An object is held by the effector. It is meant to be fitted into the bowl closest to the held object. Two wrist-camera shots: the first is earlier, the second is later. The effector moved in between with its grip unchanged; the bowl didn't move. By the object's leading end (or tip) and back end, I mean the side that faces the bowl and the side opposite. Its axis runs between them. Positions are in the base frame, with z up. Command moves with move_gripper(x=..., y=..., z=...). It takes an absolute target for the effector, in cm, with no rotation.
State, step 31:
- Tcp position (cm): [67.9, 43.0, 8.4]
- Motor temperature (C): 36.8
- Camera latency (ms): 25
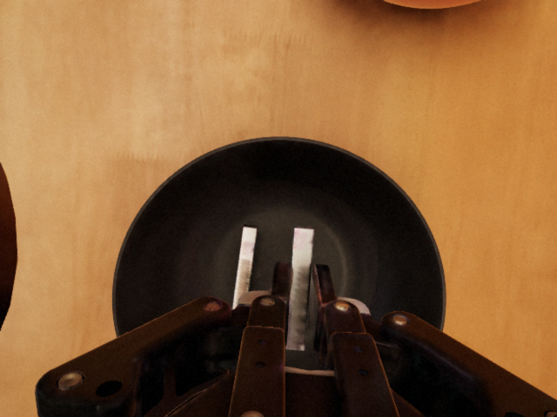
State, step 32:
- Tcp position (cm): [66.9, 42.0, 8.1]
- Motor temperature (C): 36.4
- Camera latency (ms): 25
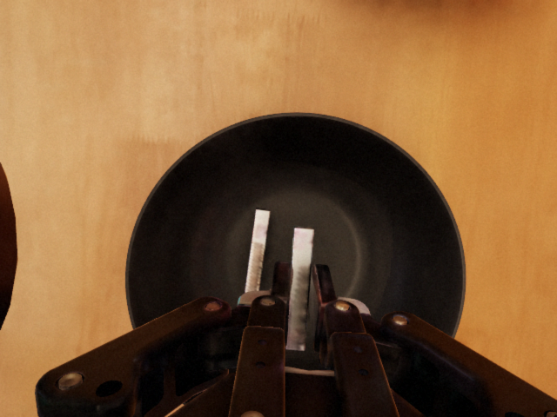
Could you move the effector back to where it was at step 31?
move_gripper(x=67.9, y=43.0, z=8.4)
